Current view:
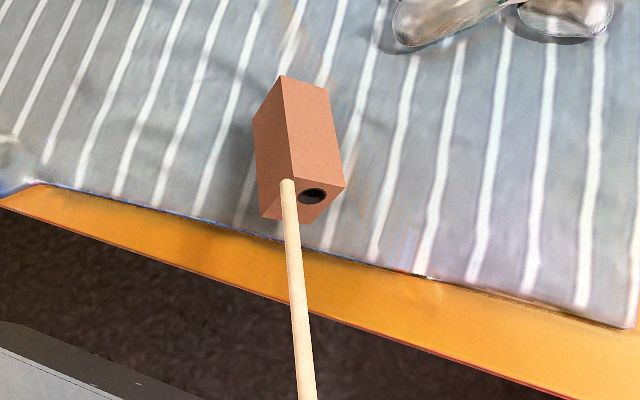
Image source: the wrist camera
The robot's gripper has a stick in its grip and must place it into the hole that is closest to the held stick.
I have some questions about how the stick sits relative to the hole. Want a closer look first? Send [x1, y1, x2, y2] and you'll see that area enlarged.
[210, 100, 370, 260]
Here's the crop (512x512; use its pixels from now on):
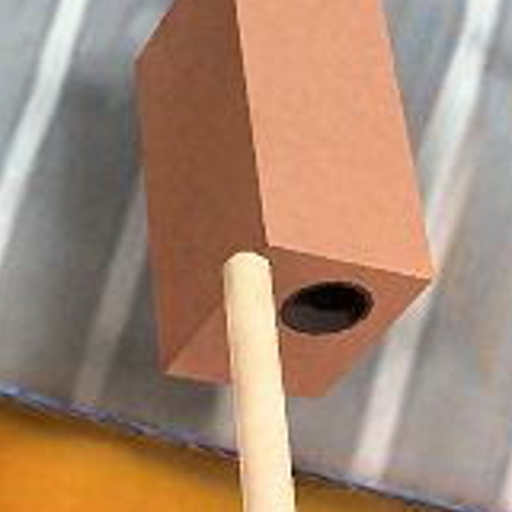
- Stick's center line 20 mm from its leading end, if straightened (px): (266, 434)
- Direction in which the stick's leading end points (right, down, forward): [-0.11, -0.83, 0.55]
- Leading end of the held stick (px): (245, 259)
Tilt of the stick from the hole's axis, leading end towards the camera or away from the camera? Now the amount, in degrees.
Away, 1°
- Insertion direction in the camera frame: [-0.13, -0.83, 0.54]
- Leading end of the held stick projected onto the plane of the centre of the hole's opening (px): (242, 235)
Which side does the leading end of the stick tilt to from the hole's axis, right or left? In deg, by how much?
Right, 1°
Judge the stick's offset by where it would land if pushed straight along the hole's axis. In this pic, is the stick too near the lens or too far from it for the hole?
Too near
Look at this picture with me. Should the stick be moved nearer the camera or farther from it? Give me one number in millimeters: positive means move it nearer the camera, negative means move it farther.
-15.5 mm
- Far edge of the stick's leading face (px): (247, 272)
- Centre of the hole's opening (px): (326, 308)
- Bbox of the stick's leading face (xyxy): [222, 245, 268, 272]
